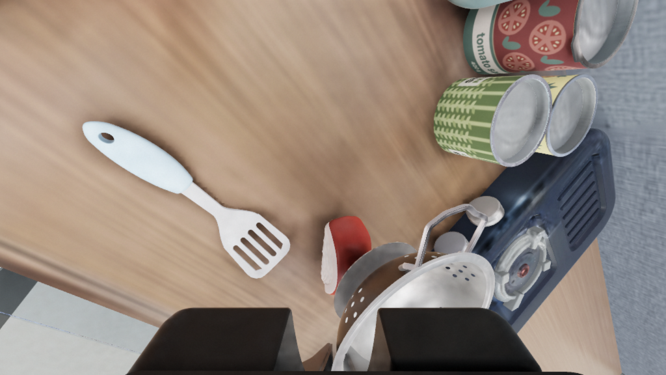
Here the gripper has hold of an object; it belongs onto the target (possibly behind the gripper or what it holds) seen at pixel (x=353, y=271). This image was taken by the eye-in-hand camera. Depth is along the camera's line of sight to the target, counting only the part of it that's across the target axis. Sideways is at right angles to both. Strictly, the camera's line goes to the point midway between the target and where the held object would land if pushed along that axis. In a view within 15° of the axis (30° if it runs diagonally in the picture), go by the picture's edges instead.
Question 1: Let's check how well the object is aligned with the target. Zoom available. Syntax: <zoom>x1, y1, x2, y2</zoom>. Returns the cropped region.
<zoom>290, 215, 450, 375</zoom>
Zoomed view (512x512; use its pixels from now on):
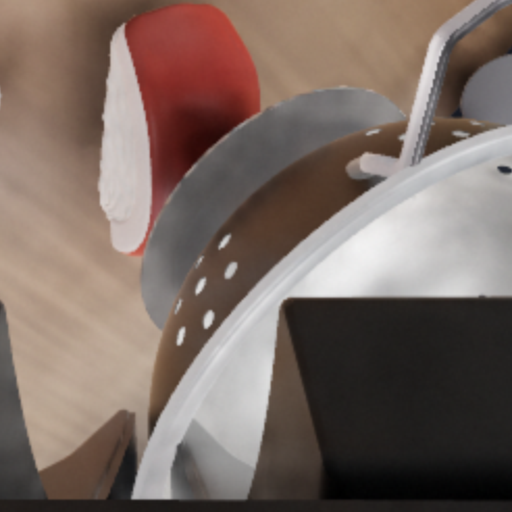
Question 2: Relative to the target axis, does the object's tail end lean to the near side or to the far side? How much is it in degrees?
Far side, 5.7°
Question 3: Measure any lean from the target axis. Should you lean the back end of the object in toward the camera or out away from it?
toward
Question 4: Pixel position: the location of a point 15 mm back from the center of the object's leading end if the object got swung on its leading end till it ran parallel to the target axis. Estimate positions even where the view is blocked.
(332, 270)
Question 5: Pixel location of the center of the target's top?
(202, 181)
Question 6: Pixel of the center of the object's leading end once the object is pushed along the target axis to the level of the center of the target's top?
(221, 155)
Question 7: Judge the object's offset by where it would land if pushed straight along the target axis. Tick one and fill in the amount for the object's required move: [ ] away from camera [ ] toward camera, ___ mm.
Away from camera, 1.7 mm
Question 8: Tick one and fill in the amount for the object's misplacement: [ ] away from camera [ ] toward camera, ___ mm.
Toward camera, 1.7 mm
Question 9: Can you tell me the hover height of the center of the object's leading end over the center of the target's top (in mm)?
22.9 mm
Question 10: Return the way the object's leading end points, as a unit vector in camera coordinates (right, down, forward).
[-0.43, -0.41, 0.80]
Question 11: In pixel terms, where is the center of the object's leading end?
(283, 219)
